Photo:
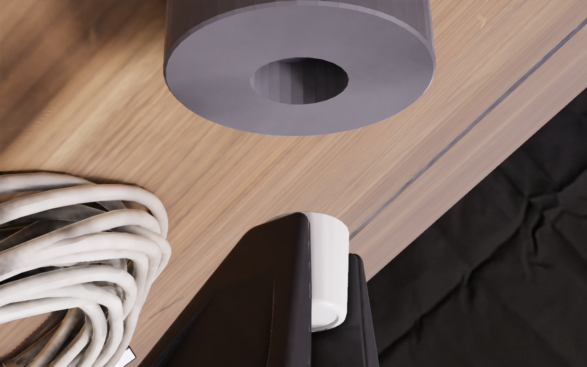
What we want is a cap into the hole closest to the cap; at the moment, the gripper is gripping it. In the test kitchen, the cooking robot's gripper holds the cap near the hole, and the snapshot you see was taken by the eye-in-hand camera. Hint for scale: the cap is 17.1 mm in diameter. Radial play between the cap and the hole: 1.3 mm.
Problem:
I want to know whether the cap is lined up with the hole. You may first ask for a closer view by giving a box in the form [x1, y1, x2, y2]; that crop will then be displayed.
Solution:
[150, 0, 480, 330]
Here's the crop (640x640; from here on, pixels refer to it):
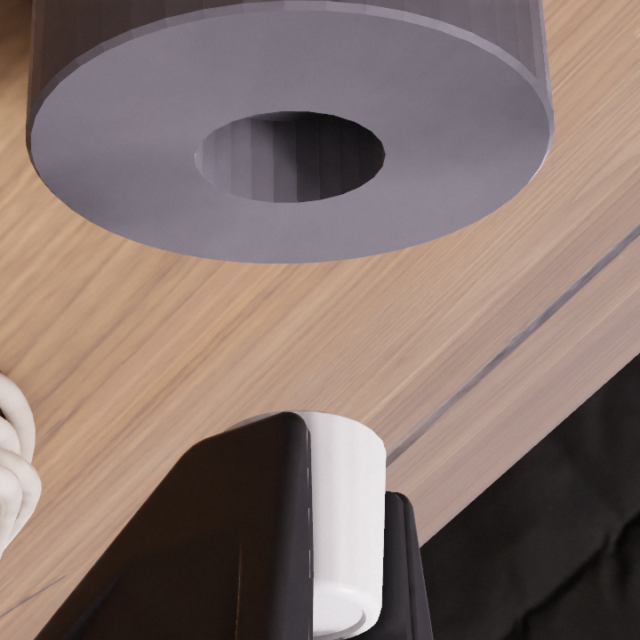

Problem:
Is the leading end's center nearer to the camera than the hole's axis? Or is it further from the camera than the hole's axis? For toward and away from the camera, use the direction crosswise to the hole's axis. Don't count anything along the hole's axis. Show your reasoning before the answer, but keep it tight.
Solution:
Leading end at [297, 451], hole at [290, 160]
Gap along the axis ≈ 31.0 mm
Pushed straight in, it lands at [290, 167]
Its miss has a component of 7.3 px further from the camera
Scale that way ≈ 4.56 px/mm
Offset = 7.3 / 4.56 = 1.6 mm
Answer: further

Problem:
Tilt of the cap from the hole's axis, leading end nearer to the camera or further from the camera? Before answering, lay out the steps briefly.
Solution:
If it were straight, the cap would be seen about 74° from end-on
It's seen about 62° from end-on
Its tail end leans 74 - 62 = 12° nearer to the camera, so its leading end points further from the camera
Answer: further

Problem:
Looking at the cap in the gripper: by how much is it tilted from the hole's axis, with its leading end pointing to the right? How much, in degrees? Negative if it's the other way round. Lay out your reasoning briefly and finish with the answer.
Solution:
Leading end at [297, 451]
10 mm back along its center line: [298, 546]
If it were straight, that would be at [299, 553]
The difference has a component of 0.7 px to the left
At about 10.64 px/mm, that's 0.7 / 10.64 = 0.1 mm
Its tail end leans asin(0.1 / 10) = 1° that way, so its leading end points to the right
Answer: +1

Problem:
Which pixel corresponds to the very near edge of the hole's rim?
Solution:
[288, 110]

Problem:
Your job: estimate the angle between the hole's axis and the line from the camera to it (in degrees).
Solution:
62 degrees

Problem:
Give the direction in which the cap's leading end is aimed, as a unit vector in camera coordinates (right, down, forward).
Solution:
[-0.01, -0.84, 0.54]

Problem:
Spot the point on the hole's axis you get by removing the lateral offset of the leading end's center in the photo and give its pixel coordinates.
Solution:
[296, 447]
